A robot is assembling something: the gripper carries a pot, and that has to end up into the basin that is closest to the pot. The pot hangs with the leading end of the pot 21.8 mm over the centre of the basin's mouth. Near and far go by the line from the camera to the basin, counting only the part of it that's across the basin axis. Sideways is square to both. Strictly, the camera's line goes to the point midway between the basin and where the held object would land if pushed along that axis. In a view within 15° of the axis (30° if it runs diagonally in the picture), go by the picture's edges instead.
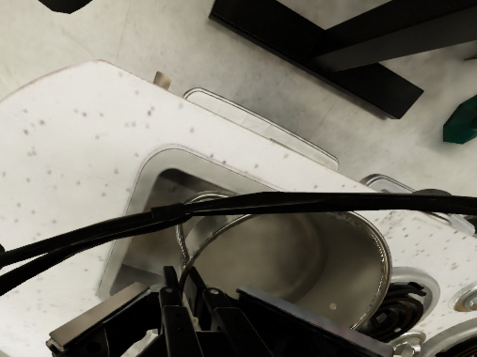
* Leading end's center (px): (243,258)
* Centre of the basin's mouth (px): (226,275)
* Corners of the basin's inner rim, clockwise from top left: (162,163), (367,246), (264,340), (106,299)
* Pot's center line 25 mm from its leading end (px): (253,272)
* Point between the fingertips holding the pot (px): (178,276)
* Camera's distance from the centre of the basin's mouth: 26.0 cm
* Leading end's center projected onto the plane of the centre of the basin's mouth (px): (234,246)
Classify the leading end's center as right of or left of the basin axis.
Right
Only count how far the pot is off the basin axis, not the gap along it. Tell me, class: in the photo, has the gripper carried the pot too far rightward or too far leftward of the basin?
It has carried it too far rightward.
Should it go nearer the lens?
No
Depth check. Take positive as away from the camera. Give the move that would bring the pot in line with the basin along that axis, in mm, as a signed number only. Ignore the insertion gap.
+28.4
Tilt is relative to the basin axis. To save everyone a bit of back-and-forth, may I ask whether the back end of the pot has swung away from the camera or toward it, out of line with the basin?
Toward
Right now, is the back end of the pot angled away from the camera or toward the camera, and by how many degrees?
Toward the camera, 9 degrees
